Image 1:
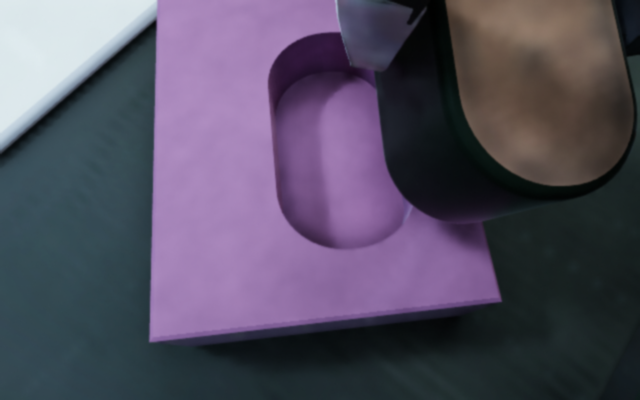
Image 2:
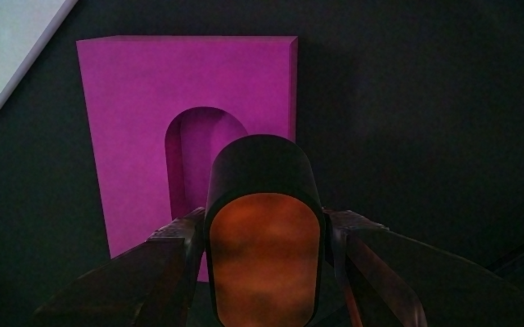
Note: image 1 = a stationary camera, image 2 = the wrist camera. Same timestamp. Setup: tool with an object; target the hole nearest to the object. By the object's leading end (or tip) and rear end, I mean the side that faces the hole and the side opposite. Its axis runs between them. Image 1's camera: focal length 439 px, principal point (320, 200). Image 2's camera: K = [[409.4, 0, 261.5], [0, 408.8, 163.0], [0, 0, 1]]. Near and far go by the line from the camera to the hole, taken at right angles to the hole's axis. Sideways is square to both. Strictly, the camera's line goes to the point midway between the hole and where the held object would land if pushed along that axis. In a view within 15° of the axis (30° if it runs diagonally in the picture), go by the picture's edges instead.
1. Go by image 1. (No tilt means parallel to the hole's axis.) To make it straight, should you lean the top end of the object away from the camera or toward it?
away

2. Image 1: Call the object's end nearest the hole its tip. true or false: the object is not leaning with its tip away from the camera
false

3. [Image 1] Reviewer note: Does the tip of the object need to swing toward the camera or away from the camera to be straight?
The tip needs to swing 6° toward the camera.

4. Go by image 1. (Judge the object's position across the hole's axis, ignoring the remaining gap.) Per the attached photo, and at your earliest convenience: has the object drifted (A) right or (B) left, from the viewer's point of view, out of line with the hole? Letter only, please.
A

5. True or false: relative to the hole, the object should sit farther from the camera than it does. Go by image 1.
False

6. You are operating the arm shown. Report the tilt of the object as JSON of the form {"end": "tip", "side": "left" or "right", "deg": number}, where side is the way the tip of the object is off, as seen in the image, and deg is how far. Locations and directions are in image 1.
{"end": "tip", "side": "left", "deg": 14}

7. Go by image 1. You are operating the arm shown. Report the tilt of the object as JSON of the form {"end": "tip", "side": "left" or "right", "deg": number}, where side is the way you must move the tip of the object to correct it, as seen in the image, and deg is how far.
{"end": "tip", "side": "right", "deg": 14}
